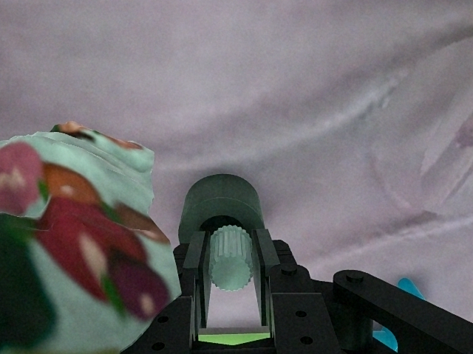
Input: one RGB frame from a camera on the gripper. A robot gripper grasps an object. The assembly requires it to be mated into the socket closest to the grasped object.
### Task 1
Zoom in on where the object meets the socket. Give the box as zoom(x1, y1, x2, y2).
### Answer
zoom(150, 190, 260, 300)
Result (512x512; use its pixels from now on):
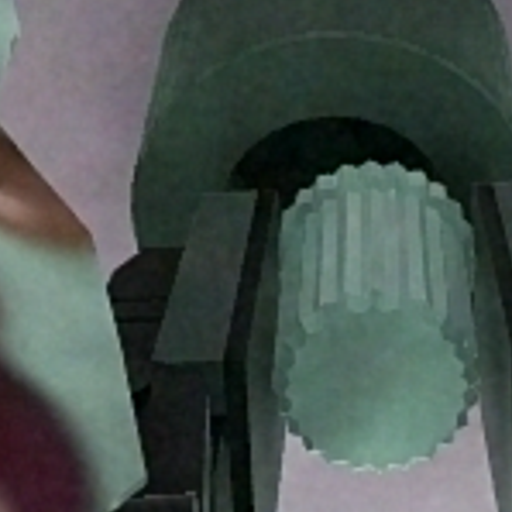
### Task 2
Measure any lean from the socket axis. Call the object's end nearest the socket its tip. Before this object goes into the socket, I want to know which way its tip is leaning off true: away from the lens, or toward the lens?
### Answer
Away from the lens
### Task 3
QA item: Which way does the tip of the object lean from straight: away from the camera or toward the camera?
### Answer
The tip leans 7.9° away from the camera.
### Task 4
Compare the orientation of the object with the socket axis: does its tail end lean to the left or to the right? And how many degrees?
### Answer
Left, 0.3°
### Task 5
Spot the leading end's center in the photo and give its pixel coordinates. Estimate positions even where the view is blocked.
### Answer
(374, 254)
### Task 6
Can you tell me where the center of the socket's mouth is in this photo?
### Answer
(334, 215)
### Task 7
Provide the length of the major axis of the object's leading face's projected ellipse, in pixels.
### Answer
203 px
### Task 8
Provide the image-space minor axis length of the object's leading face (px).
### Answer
184 px
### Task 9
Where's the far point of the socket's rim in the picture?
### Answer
(335, 309)
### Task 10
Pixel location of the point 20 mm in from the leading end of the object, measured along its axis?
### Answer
(376, 367)
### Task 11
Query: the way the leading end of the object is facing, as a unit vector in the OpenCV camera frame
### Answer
[-0.02, -0.28, 0.96]
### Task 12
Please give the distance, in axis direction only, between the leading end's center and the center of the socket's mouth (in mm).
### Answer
6.3 mm
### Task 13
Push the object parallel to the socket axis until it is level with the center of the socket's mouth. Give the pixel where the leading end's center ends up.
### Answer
(373, 215)
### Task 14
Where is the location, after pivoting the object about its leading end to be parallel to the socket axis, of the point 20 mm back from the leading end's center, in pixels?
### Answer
(377, 396)
